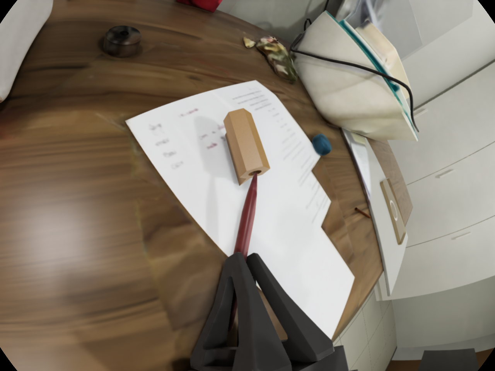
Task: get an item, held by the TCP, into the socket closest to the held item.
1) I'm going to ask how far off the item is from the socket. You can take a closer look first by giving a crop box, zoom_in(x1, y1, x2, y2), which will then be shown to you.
zoom_in(200, 120, 300, 220)
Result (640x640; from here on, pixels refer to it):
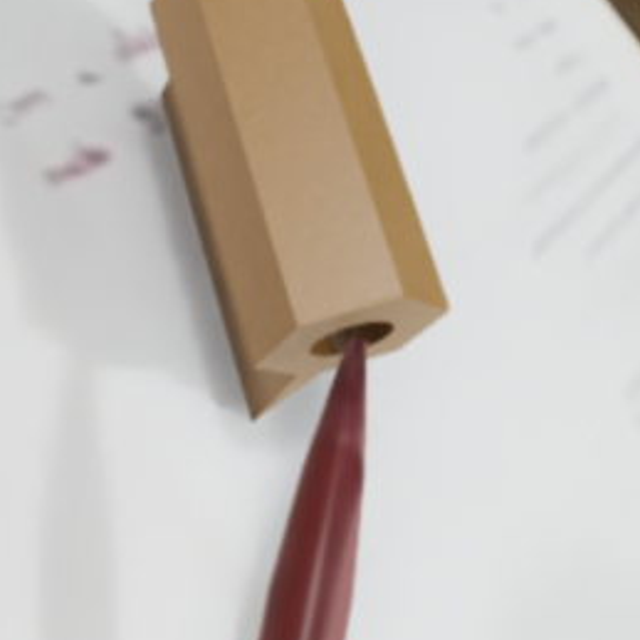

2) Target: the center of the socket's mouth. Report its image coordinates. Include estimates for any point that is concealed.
(351, 339)

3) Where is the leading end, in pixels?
(358, 335)

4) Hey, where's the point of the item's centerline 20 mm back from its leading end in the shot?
(326, 506)

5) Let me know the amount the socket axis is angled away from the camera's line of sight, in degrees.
74

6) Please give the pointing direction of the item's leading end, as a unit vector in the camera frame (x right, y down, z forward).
[0.19, -0.94, 0.27]

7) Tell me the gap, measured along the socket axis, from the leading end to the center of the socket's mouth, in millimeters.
1.6

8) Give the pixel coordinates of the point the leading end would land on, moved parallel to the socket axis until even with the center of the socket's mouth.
(354, 322)

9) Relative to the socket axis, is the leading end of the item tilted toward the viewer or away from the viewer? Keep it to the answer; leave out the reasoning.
Away

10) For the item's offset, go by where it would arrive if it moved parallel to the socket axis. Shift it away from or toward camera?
Away

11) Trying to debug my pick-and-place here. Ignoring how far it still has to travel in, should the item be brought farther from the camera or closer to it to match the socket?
Farther

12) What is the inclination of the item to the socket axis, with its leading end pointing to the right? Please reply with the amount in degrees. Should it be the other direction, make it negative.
26

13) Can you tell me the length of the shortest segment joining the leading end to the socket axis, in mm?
6.1
